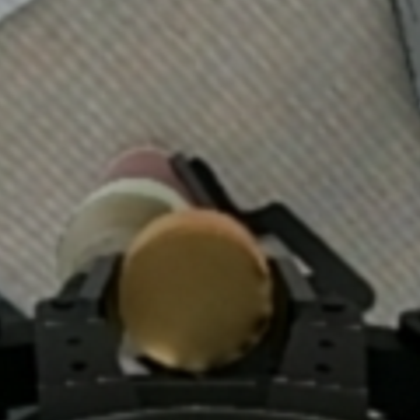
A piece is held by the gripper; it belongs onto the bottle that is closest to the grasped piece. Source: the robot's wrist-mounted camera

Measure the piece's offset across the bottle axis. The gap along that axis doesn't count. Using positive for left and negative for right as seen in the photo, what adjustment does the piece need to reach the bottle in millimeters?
+20.3 mm
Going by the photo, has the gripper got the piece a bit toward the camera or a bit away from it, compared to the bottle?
A bit toward the camera, 14.6 mm.
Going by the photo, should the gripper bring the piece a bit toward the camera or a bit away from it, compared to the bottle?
A bit away from the camera, 14.6 mm.
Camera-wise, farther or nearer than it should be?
Nearer
